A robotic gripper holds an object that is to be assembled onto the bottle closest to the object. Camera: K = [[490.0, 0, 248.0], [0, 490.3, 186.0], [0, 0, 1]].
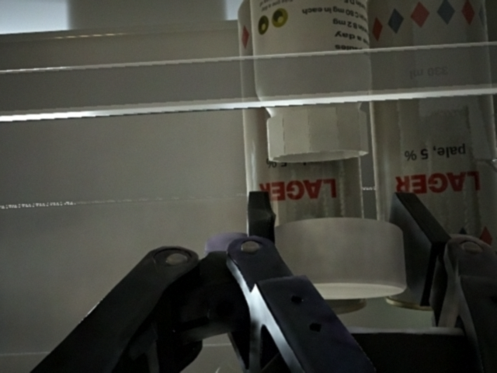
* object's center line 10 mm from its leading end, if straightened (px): (334, 265)
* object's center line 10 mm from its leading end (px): (333, 265)
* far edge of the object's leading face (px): (332, 248)
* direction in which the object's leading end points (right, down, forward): [0.01, -0.95, 0.32]
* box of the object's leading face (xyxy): [265, 217, 402, 248]
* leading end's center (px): (332, 234)

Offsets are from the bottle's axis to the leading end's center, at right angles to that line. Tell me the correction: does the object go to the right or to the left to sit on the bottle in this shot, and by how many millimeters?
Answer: To the left, 3.6 millimeters

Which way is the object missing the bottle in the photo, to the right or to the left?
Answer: It's missing it to the right.

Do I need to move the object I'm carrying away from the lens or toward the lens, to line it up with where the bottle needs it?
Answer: I need to move it away from the lens.

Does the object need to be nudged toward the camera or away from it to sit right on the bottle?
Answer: Away from it
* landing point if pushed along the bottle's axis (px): (327, 149)
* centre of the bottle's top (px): (317, 157)

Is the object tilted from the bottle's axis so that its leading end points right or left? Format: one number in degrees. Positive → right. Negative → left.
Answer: +1

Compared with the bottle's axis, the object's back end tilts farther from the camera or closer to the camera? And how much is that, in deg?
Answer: 17° closer

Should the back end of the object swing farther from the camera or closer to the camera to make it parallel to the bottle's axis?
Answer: farther
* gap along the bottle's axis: 28.3 mm
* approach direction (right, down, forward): [-0.05, -1.00, 0.04]
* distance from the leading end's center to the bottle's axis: 26.2 mm
